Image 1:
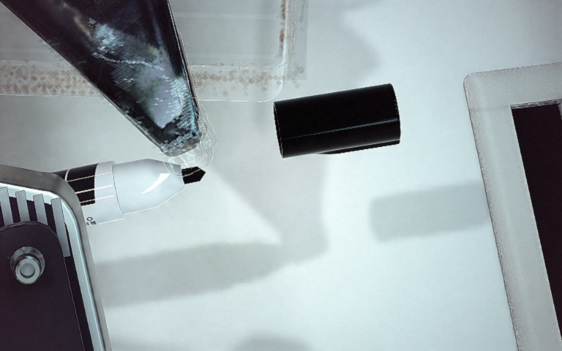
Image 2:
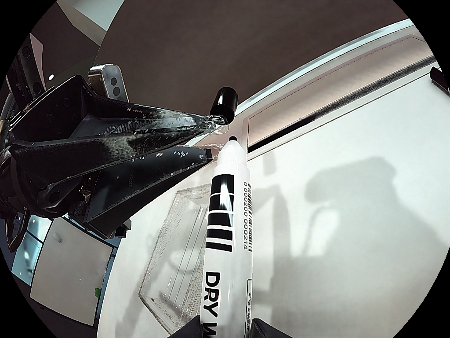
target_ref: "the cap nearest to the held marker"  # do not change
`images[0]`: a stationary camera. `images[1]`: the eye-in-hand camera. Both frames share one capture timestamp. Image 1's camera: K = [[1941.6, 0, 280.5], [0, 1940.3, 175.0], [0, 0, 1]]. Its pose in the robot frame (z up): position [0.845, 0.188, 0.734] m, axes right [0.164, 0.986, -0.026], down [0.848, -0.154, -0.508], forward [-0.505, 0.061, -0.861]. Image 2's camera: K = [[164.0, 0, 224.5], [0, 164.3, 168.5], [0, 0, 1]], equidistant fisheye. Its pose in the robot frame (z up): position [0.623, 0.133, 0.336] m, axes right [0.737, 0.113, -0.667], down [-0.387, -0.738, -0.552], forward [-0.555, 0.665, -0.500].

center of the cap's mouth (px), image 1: (277, 130)
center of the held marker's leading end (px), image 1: (205, 172)
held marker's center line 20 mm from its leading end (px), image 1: (130, 187)
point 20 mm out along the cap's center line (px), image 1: (201, 142)
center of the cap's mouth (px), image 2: (221, 115)
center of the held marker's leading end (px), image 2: (233, 136)
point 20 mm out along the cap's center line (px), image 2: (217, 134)
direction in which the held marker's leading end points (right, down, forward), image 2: [0.05, -0.80, 0.60]
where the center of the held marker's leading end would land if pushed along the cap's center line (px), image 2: (235, 116)
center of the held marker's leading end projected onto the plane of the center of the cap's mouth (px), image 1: (282, 160)
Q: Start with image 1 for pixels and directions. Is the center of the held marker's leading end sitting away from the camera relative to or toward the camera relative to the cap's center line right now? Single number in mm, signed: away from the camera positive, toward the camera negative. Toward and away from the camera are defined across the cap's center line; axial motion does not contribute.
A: 1.9
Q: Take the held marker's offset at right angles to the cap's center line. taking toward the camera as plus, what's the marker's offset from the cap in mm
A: -1.9 mm
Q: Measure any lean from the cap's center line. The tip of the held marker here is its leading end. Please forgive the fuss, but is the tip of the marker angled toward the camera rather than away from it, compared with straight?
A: Yes
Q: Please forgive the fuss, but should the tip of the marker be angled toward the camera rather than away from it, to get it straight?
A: No
